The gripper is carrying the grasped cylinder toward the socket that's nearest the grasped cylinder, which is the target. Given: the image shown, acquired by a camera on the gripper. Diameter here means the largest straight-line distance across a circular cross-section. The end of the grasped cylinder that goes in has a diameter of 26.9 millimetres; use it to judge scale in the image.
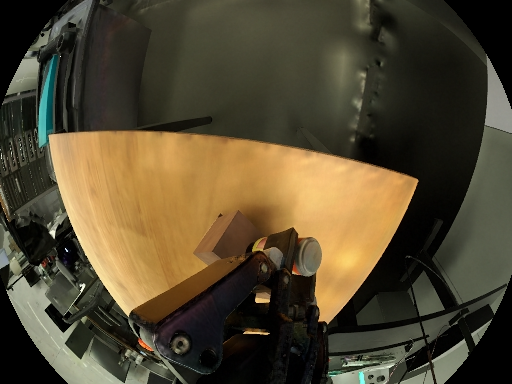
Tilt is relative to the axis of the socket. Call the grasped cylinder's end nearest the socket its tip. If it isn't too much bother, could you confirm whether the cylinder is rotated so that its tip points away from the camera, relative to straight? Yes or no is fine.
Yes
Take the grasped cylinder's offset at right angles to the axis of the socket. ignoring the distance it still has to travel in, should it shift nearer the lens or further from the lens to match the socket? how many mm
nearer the lens, 4.2 mm
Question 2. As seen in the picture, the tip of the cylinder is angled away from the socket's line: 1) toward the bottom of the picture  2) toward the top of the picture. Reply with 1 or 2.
2
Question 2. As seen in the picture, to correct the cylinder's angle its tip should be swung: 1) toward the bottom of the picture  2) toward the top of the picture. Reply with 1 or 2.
1
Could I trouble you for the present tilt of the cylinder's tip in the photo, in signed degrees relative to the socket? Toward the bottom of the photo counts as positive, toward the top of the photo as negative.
-8°
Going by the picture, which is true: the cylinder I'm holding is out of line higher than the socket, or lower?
higher
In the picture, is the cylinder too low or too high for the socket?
It's too high in the picture.
